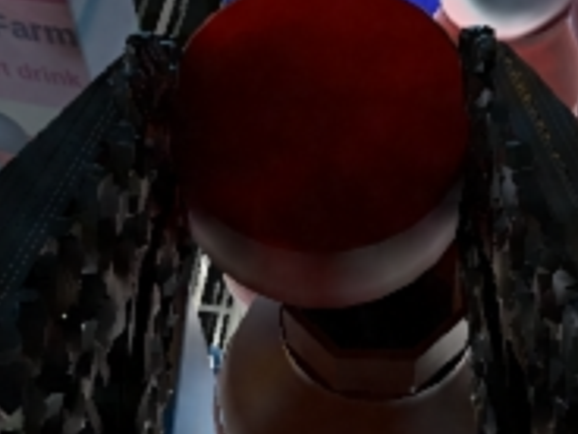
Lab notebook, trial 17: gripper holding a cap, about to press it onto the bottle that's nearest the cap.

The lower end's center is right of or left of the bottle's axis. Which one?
left
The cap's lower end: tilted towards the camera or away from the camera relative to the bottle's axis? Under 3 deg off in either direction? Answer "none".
away
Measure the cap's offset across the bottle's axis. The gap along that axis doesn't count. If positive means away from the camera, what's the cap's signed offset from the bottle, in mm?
-1.5 mm
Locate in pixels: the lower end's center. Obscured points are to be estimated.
(323, 167)
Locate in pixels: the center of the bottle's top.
(377, 276)
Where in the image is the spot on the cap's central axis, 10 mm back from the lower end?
(321, 128)
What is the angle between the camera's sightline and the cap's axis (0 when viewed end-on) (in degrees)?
22
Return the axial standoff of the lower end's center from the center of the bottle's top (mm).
27.8
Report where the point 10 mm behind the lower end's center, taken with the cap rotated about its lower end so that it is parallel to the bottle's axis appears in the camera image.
(320, 110)
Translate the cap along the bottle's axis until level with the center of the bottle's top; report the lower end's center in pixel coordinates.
(329, 287)
